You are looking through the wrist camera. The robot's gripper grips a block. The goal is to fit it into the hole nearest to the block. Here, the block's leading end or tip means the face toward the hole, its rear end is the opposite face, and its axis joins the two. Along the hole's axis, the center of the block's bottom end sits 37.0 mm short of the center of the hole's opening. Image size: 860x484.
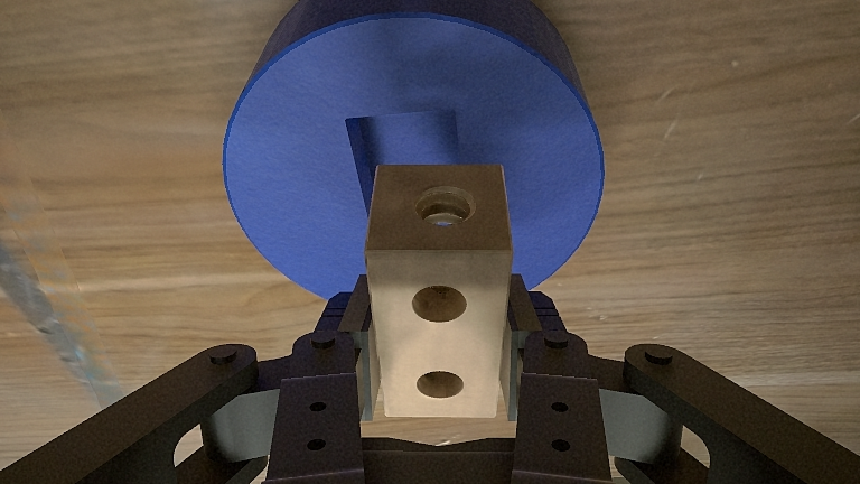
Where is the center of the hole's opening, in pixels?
(413, 199)
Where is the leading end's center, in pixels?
(440, 256)
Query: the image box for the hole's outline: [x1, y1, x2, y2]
[344, 108, 469, 271]
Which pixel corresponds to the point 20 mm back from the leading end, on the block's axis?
(439, 314)
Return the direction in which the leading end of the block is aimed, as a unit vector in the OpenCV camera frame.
[0.02, -0.68, 0.74]
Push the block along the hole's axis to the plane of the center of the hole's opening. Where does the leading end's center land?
(441, 174)
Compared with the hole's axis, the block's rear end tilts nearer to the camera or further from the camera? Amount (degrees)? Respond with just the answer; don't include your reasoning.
0°
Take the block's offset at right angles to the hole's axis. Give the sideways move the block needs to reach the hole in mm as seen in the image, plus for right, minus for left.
-8.5 mm
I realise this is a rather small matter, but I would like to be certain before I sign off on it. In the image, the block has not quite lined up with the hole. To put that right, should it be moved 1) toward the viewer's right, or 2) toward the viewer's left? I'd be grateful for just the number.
2
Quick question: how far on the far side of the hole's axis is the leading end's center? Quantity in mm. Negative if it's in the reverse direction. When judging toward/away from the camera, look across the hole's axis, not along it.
-10.4
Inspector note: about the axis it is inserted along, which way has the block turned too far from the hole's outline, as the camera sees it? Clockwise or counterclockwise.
clockwise
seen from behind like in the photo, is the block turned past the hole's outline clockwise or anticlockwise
clockwise
